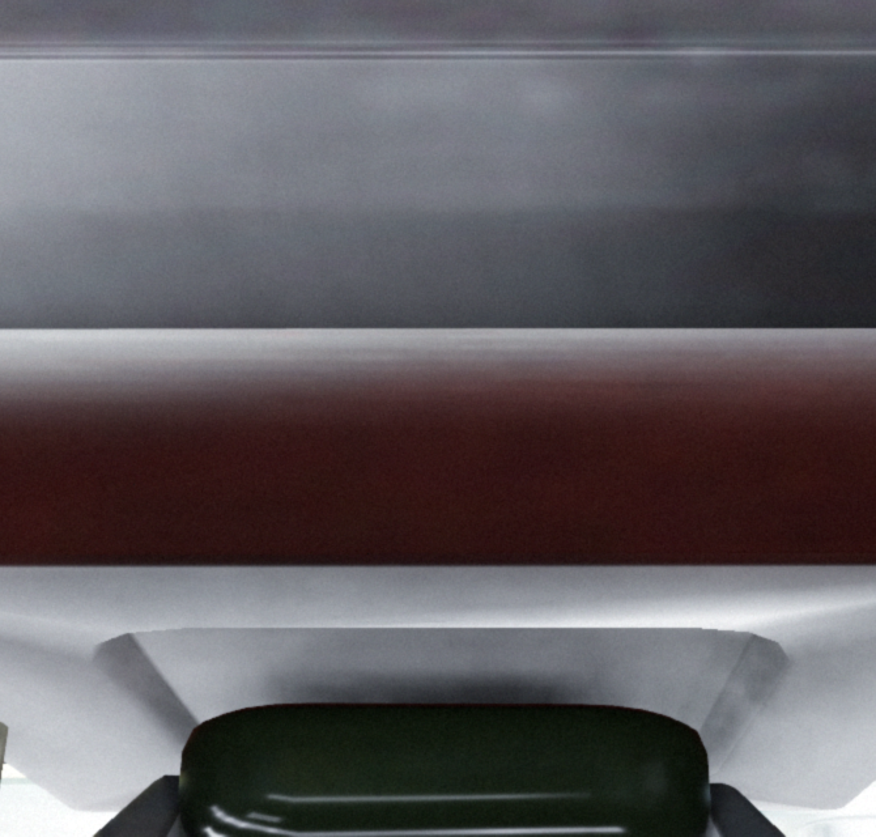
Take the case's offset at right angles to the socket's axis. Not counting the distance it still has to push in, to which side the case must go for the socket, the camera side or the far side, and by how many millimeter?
To the camera side, 6.2 mm.

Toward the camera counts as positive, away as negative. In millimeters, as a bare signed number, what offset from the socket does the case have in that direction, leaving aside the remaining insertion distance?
-6.2
